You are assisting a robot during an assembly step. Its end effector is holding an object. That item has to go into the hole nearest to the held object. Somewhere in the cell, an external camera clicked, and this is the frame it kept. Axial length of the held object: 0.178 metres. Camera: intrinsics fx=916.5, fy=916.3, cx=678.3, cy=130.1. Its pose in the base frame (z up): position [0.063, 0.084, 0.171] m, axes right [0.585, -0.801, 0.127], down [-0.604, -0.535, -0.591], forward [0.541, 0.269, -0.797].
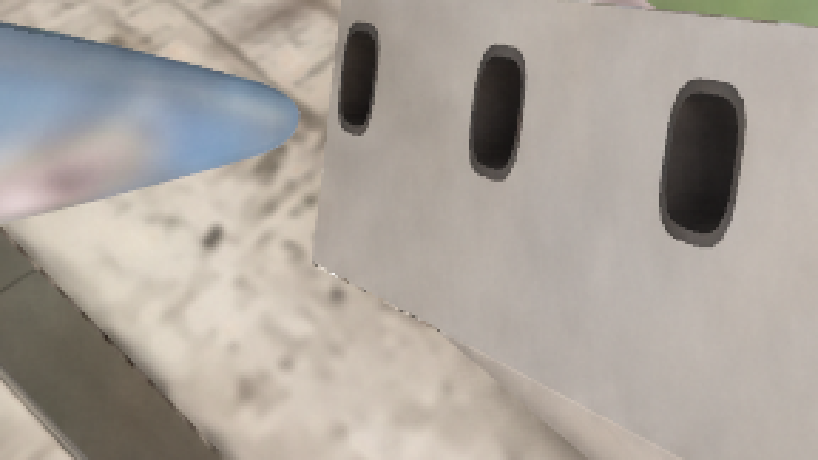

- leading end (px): x=296, y=116
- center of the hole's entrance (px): x=496, y=112
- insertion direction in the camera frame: [0.65, 0.03, 0.76]
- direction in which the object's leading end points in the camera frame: [0.67, -0.03, 0.75]
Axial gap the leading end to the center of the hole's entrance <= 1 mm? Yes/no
no
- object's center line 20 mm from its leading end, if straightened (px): x=75, y=107
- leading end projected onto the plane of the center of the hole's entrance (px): x=494, y=125
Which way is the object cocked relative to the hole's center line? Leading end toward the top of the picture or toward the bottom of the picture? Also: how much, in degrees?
up, 3.5°
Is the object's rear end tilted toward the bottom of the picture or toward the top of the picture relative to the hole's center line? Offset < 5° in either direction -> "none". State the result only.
none
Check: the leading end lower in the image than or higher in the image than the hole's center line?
lower
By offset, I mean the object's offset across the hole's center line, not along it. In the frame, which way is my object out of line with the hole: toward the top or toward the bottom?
bottom
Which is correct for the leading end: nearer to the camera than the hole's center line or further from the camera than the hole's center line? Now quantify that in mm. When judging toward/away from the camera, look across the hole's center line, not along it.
0 mm
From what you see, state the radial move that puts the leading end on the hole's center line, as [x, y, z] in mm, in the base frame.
[1.0, 0.5, 1.2]
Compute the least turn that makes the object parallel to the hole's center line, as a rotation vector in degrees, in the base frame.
[0, 3, -2]
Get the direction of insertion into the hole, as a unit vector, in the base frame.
[0.77, -0.34, -0.54]
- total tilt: 3.5°
